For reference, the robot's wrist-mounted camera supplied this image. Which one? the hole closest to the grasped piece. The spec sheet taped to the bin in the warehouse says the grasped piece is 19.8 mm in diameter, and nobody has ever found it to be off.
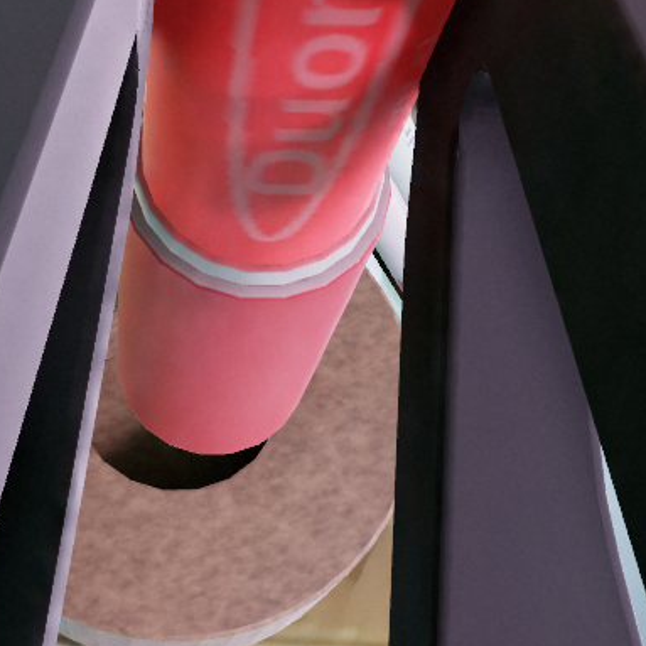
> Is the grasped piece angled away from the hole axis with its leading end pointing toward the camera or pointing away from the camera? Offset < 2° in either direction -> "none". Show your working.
If it were straight, the grasped piece would be seen about 20° from end-on
It's seen about 19° from end-on
Its back end leans 20 - 19 = 1° toward the camera, so its leading end points away from the camera
=> none
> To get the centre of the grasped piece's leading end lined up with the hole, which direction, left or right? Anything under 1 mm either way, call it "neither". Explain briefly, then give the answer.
Leading end at [211, 364], hole at [178, 387]
Gap along the axis ≈ 17.3 mm
Pushed straight in, it lands at [200, 412]
Its miss has a component of 26.5 px right
Scale that way ≈ 8.42 px/mm
Offset = 26.5 / 8.42 = 3.1 mm
=> left
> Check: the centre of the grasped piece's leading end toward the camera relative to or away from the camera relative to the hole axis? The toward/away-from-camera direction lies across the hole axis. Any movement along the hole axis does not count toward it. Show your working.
Leading end at [211, 364], hole at [178, 387]
Gap along the axis ≈ 17.3 mm
Pushed straight in, it lands at [200, 412]
Its miss has a component of 19.9 px toward the camera
Scale that way ≈ 8.06 px/mm
Offset = 19.9 / 8.06 = 2.5 mm
=> toward
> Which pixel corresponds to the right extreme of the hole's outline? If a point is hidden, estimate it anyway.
[280, 408]
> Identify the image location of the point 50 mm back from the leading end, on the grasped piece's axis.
[267, 128]
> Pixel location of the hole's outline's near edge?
[157, 489]
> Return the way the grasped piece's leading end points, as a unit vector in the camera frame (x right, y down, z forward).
[-0.08, 0.39, 0.92]
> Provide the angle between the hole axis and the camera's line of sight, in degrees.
18°
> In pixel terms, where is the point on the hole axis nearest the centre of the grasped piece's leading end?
[186, 337]
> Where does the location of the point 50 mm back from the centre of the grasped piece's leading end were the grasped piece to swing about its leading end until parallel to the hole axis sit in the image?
[268, 122]
